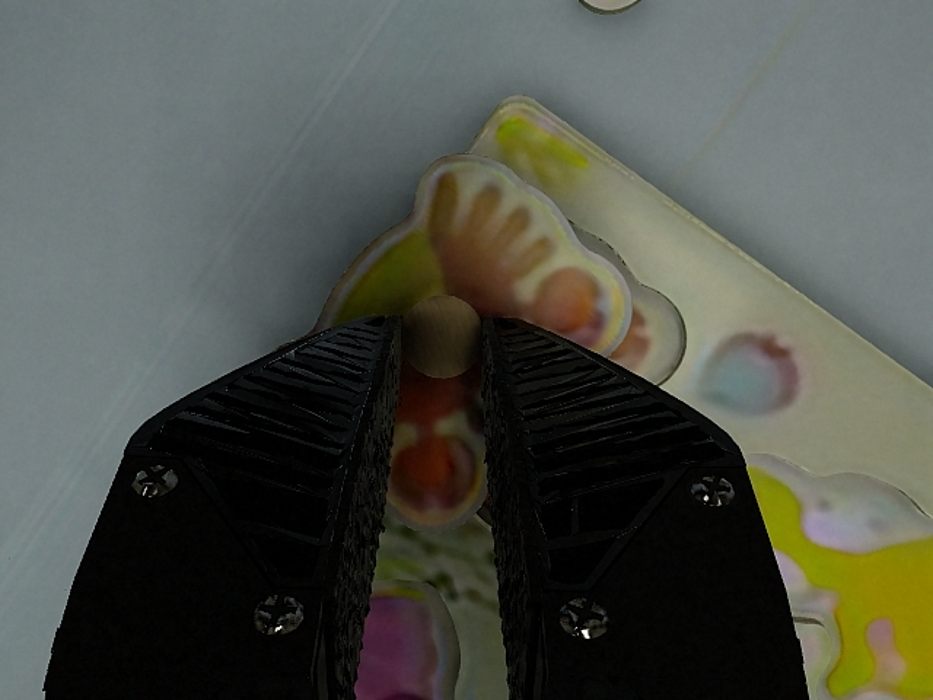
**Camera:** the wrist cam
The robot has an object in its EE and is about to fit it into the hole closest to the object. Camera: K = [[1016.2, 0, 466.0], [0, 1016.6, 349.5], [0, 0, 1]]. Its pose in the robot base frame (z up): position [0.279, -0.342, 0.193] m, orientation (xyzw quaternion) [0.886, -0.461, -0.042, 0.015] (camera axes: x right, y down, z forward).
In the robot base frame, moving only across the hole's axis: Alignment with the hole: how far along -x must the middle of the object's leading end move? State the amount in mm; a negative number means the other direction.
-1

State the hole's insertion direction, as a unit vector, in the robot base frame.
[0.00, 0.00, -1.00]

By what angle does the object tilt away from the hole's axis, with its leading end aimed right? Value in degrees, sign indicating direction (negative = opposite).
-5

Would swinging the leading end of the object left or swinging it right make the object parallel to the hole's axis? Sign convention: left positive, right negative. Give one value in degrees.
-5

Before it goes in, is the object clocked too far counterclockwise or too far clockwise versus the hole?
clockwise

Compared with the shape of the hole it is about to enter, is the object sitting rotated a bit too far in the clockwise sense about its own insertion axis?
Yes

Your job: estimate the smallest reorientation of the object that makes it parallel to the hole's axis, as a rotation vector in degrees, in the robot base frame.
[-5, -2, 0]

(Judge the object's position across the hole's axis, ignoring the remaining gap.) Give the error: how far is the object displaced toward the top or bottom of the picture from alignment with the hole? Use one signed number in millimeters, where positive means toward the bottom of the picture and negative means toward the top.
-8 mm

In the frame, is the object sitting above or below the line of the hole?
Above

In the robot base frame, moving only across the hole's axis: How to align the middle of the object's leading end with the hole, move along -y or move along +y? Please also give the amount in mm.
-y, 15 mm
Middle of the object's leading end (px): [448, 345]
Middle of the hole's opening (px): [526, 378]
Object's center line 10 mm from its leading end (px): [449, 349]
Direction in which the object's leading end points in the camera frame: [-0.03, -0.08, 1.00]
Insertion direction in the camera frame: [0.06, -0.07, 1.00]

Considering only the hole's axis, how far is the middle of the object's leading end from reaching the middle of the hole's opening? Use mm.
Hard to tell when looking along the axis: probably 14 to 35 mm. A look from the side would settle it.
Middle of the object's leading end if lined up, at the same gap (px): [525, 393]
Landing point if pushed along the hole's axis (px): [458, 337]
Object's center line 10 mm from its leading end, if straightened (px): [443, 348]
